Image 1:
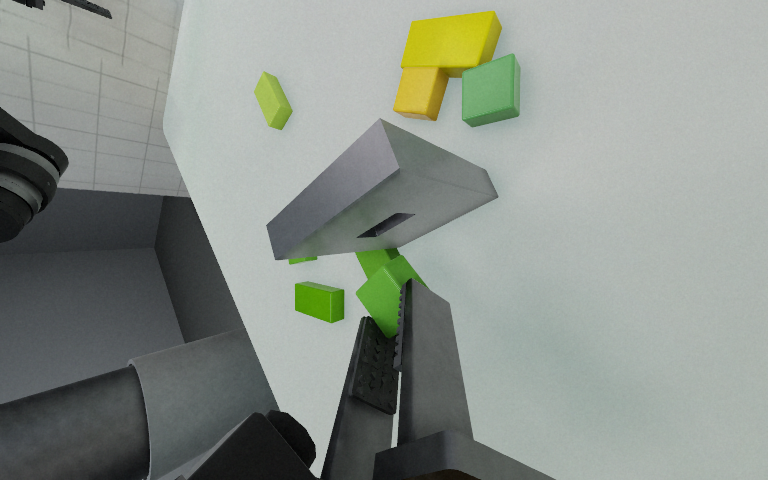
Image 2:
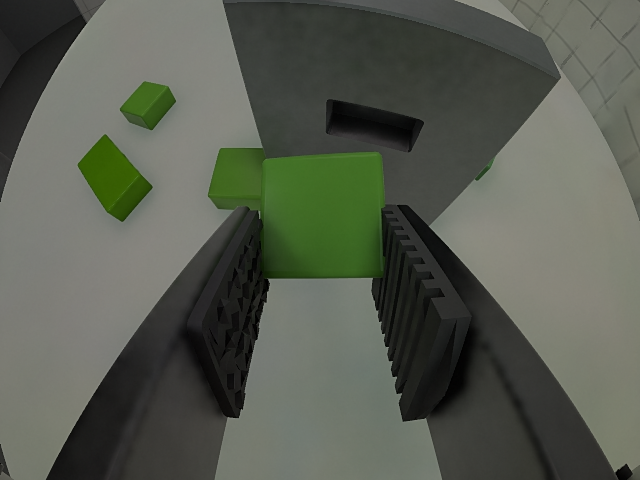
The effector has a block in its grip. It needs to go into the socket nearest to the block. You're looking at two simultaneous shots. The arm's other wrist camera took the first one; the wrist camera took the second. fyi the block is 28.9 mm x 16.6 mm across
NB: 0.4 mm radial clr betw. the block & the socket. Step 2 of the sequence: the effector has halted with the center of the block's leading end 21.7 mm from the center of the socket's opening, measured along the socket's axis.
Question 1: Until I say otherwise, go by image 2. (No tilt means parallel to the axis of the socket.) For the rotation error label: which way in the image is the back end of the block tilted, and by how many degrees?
Right, 15°
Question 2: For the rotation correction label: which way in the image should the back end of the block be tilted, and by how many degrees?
Left, 15°
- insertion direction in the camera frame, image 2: [0.24, -0.93, 0.29]
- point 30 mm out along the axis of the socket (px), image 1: x=405, y=281
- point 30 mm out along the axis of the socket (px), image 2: x=354, y=211
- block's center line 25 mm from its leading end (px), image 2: x=325, y=262
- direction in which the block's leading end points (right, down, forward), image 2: [-0.01, -0.99, 0.11]
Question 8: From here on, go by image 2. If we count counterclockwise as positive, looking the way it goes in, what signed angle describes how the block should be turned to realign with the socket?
-7°
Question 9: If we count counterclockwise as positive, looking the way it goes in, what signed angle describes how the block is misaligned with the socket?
7°
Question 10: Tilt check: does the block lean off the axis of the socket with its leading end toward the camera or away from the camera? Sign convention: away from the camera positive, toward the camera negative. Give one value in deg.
-11
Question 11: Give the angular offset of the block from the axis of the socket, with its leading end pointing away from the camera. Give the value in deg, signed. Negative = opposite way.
-11
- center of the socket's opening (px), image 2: x=371, y=126
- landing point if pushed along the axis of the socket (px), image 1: x=364, y=234
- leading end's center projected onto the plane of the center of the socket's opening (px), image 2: x=341, y=107
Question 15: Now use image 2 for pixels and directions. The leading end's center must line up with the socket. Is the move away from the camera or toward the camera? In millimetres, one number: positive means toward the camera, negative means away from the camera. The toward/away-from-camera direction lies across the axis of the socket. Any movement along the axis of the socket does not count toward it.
-5.5
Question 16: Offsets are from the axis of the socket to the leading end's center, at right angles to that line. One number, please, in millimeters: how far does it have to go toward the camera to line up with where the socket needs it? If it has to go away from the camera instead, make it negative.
-5.5 mm
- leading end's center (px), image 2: x=324, y=165
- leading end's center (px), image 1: x=377, y=273
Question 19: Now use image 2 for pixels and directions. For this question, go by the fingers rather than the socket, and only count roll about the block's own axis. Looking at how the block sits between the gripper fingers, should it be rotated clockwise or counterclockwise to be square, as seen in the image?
Clockwise
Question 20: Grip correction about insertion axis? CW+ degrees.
+8°
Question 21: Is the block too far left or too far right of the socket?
left
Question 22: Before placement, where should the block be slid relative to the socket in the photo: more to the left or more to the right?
It should be slid more to the right.
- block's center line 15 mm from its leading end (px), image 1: x=395, y=297
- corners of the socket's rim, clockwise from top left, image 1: x=355, y=238, x=396, y=212, x=416, y=214, x=376, y=236
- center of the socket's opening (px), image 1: x=385, y=226
